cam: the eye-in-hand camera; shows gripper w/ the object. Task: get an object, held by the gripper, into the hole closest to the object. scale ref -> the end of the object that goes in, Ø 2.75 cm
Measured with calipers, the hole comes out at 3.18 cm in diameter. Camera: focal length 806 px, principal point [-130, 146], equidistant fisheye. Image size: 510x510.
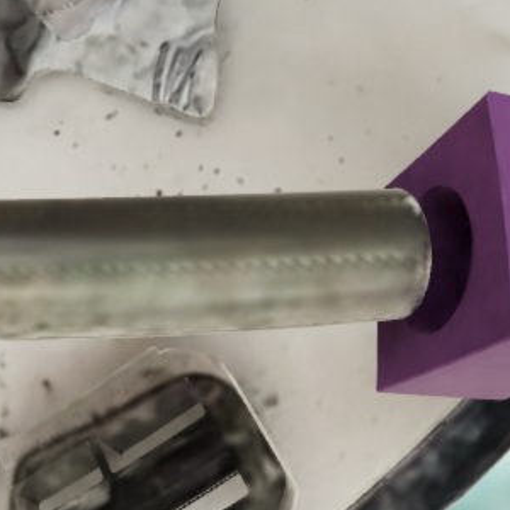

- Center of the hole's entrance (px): [431, 259]
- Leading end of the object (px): [399, 253]
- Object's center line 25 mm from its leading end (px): [297, 260]
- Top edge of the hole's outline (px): [441, 184]
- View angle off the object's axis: 59°
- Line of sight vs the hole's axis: 58°
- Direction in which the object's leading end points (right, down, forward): [0.99, -0.02, -0.12]
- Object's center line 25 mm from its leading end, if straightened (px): [297, 239]
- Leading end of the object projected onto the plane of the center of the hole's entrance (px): [428, 257]
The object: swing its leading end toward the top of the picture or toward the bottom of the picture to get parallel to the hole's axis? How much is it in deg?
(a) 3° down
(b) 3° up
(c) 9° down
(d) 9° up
c
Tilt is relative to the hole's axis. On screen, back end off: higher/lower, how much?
Lower, 9°
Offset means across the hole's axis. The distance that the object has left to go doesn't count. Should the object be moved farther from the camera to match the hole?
No
